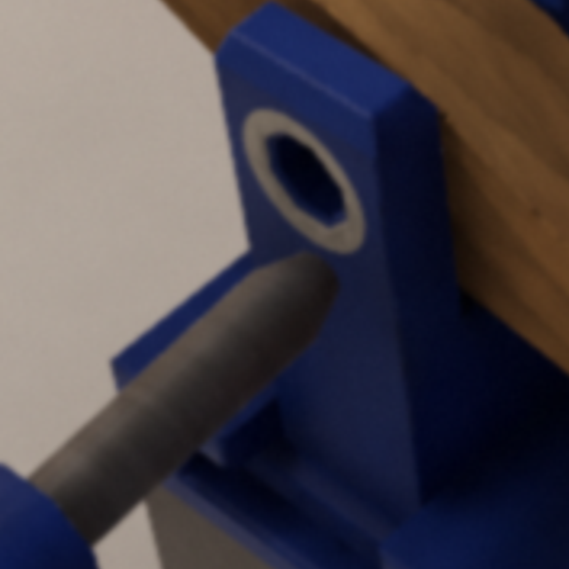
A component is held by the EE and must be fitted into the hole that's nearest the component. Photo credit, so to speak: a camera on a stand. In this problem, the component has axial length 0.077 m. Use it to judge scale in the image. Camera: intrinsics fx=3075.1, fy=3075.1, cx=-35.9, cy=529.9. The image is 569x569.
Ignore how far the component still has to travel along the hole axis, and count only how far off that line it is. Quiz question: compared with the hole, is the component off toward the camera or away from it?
Toward it

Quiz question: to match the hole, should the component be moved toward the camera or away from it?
Away from it

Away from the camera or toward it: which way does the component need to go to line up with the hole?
away

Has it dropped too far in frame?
Yes

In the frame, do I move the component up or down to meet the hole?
up

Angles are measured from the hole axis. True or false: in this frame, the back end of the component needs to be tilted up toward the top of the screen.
True

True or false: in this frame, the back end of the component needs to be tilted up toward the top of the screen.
True
